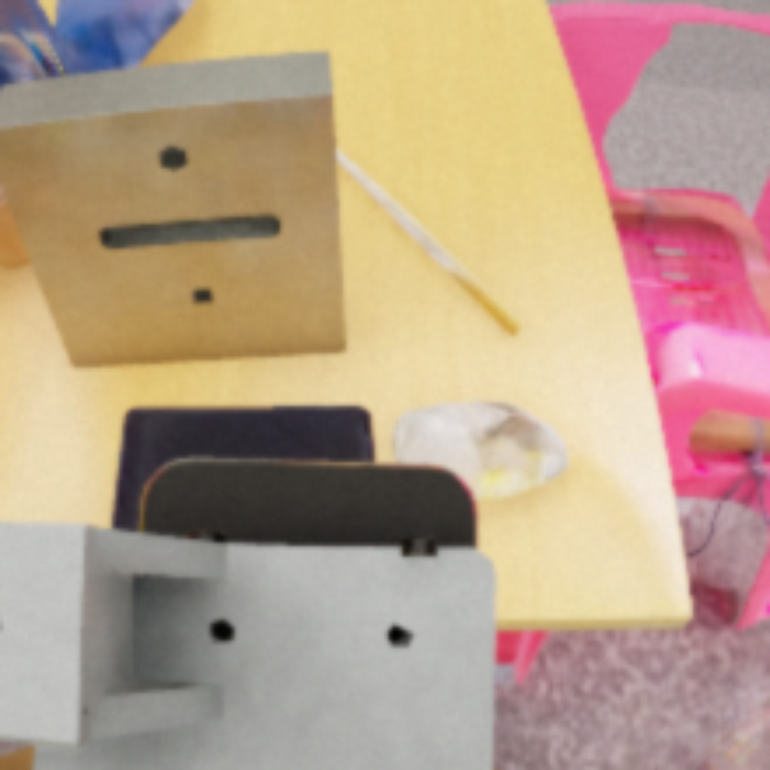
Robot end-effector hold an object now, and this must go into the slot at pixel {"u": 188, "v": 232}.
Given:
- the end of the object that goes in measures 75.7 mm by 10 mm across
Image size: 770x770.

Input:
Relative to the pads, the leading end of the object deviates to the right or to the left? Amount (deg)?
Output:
Left, 1°

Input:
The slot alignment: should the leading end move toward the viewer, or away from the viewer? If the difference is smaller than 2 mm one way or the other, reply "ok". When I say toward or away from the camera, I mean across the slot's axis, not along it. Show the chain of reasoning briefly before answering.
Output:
Leading end at [247, 411], slot at [188, 232]
Gap along the axis ≈ 115.7 mm
Pushed straight in, it lands at [257, 181]
Its miss has a component of 56.7 px toward the viewer
Scale that way ≈ 1.88 px/mm
Offset = 56.7 / 1.88 = 30.2 mm
=> Away

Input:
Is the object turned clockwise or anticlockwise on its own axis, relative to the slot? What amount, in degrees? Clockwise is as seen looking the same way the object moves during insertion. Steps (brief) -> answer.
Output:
Across its leading end, its midline runs from [128, 411] to [367, 410]
Matched to the slot, that would run from [130, 418] to [367, 403]
So it's rolled about 5° clockwise
=> Clockwise, 5°
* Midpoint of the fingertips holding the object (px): [247, 745]
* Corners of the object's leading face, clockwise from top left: [126, 403], [368, 401], [366, 418], [130, 419]
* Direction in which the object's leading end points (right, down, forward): [-0.03, -0.77, 0.63]
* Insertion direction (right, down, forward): [-0.01, -0.77, 0.63]
